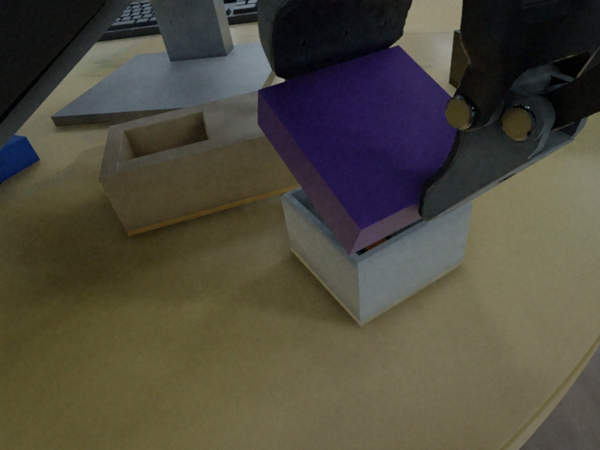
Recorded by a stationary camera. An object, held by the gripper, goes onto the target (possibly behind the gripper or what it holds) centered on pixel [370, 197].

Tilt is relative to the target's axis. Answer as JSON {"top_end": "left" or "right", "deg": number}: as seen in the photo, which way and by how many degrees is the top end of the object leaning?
{"top_end": "right", "deg": 15}
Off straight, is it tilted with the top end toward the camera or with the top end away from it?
Top toward
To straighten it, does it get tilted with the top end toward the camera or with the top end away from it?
Top away
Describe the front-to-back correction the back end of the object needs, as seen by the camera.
Leaning away from the camera
